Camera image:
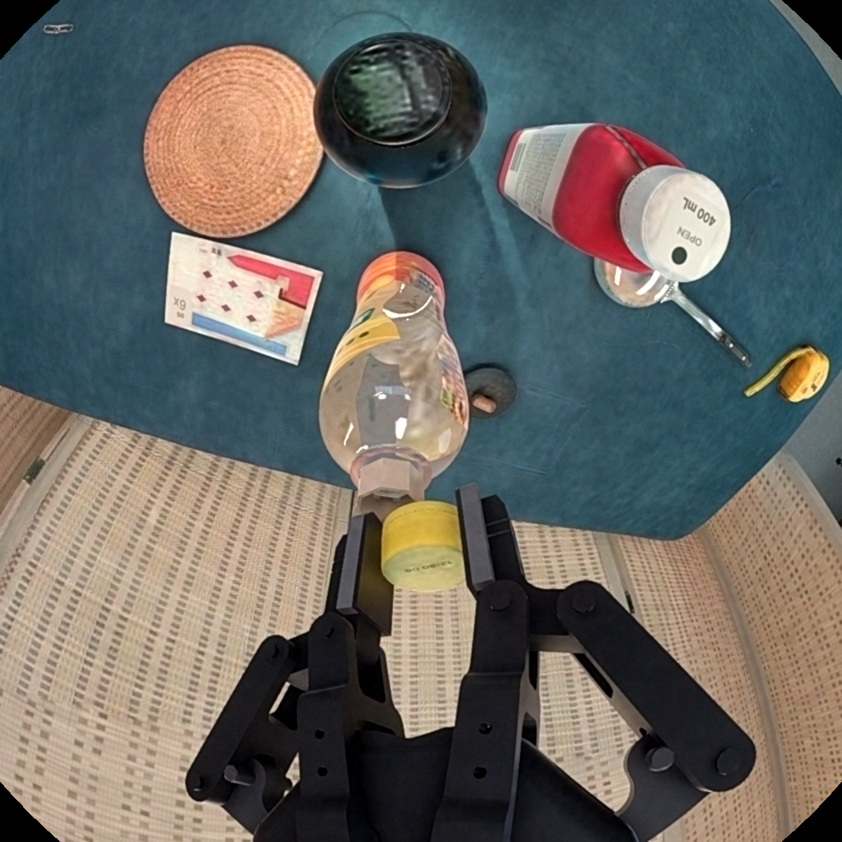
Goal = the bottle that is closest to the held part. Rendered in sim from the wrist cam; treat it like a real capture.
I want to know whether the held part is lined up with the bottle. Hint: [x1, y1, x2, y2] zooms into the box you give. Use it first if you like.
[240, 380, 500, 640]
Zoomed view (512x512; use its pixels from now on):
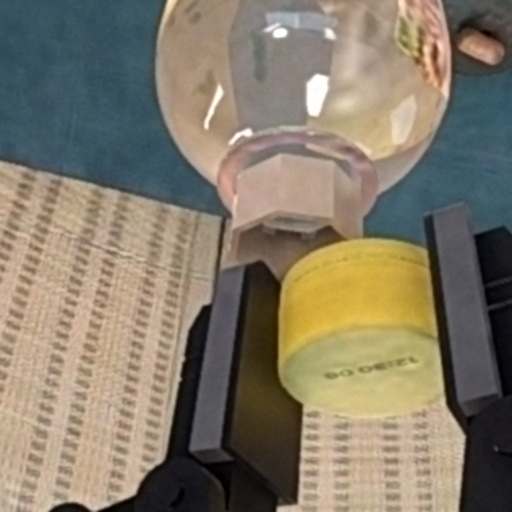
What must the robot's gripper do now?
Tilt the held part's back end 3.4° further from the camera, pivoting on its leading end. Shift the held part 13 mm to the left. Then guide it straight on.
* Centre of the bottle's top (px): (294, 253)
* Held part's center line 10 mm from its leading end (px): (370, 342)
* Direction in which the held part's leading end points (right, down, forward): [-0.03, -0.60, 0.80]
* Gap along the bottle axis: 9 mm
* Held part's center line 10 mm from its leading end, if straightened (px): (370, 343)
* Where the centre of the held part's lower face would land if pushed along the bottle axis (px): (367, 253)
